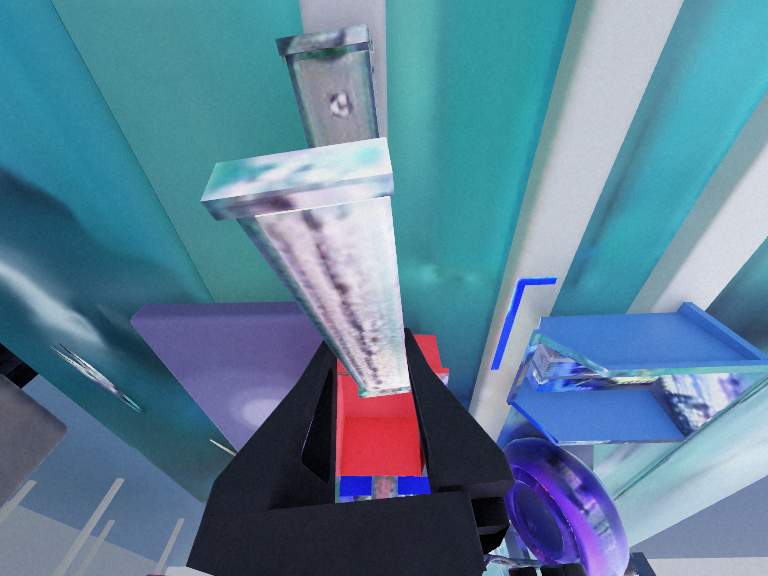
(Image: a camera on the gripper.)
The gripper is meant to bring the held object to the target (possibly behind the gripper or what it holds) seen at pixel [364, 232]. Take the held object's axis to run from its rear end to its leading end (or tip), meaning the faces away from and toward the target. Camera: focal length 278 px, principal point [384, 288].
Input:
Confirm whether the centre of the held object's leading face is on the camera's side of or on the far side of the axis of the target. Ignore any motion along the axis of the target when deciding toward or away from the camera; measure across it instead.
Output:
far side
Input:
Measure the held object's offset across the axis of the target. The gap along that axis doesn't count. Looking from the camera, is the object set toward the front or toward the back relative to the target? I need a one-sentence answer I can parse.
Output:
It is set toward the back.
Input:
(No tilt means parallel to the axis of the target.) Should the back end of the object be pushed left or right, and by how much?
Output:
Left, 7°
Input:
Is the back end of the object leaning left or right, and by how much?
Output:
Right, 7°
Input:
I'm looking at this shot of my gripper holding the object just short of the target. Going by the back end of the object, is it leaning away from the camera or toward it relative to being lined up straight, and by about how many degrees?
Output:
Away from the camera, 19°
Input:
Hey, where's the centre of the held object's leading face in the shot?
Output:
[364, 325]
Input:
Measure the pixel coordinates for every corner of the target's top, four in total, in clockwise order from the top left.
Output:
[296, 59], [369, 48], [401, 328], [361, 331]
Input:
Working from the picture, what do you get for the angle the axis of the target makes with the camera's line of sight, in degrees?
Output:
25
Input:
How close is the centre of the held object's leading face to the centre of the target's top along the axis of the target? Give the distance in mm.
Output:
57 mm
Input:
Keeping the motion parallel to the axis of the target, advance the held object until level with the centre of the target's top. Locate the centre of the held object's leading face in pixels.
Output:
[369, 265]
